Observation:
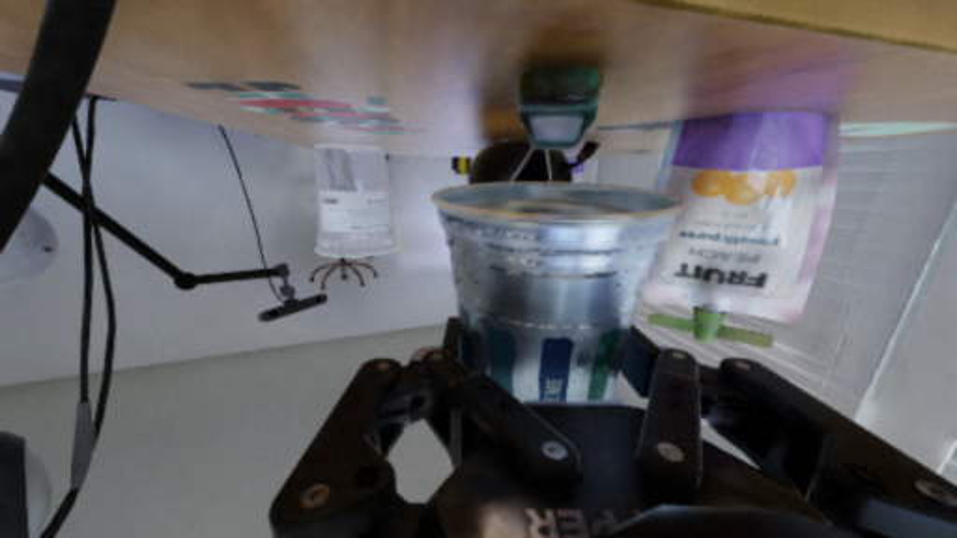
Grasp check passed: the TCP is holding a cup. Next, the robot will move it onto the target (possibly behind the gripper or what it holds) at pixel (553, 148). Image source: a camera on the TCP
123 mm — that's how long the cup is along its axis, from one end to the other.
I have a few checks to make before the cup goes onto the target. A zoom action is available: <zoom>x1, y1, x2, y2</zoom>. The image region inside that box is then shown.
<zoom>300, 0, 690, 390</zoom>
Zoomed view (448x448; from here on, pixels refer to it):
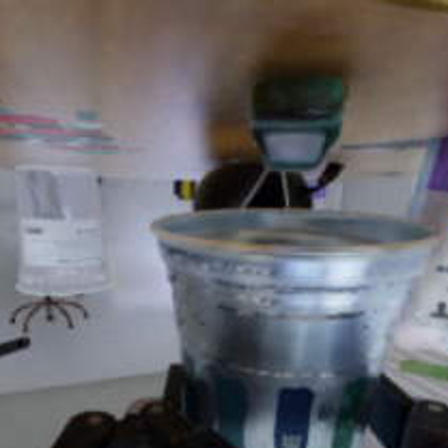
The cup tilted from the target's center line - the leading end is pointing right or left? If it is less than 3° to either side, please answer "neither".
neither
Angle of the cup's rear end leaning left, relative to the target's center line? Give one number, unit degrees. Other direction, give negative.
0
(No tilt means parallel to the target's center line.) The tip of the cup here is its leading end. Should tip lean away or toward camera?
away
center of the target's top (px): (291, 170)
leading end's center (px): (285, 220)
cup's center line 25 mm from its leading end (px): (280, 287)
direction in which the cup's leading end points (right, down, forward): [0.00, -0.93, -0.36]
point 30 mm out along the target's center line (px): (283, 257)
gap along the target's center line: 16.6 mm
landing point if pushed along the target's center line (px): (290, 170)
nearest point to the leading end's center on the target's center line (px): (287, 220)
